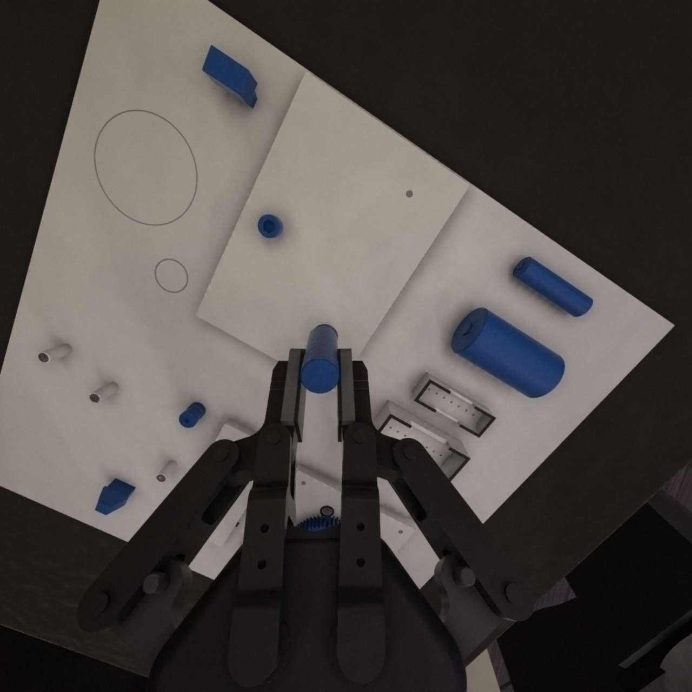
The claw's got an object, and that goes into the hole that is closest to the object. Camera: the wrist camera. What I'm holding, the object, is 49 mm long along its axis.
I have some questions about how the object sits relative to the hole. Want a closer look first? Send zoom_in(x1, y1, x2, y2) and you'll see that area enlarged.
zoom_in(250, 280, 370, 400)
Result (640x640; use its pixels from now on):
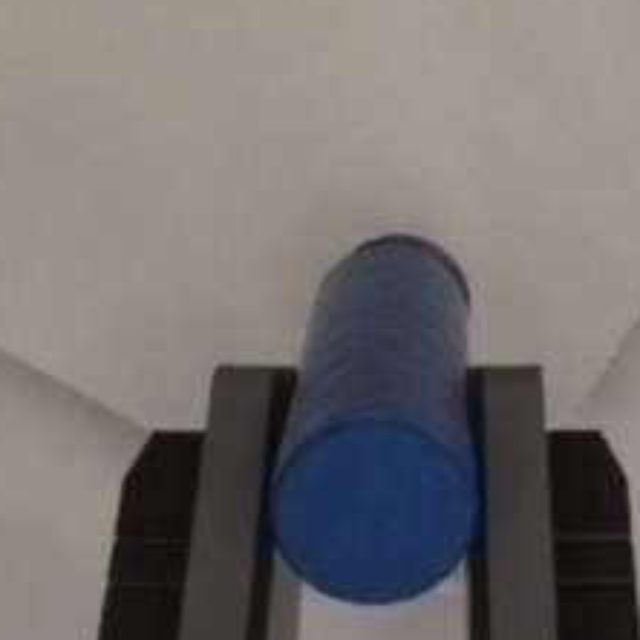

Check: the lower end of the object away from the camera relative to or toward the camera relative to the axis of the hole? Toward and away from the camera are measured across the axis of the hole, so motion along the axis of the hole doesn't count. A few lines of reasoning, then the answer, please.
Leading end at (389,317), hole at (399,303)
Gap along the axis ≈ 30.2 mm
Pushed straight in, it lands at (415,242)
Its miss has a component of 62.3 px toward the camera
Scale that way ≈ 7.99 px/mm
Offset = 62.3 / 7.99 = 7.8 mm
=> toward

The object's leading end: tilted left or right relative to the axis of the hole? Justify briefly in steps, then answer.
Leading end at (389,317)
30 mm back along its center line: (380,426)
If it were straight, that would be at (353,419)
The difference has a component of 27.0 px right
At about 11.59 px/mm, that's 27.0 / 11.59 = 2.3 mm
Its rear end leans asin(2.3 / 30) = 4° that way, so its leading end points left
=> left
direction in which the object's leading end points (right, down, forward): [-0.04, -0.33, 0.94]
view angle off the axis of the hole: 18°
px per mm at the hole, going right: 8.3
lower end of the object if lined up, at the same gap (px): (371,386)
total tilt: 4°
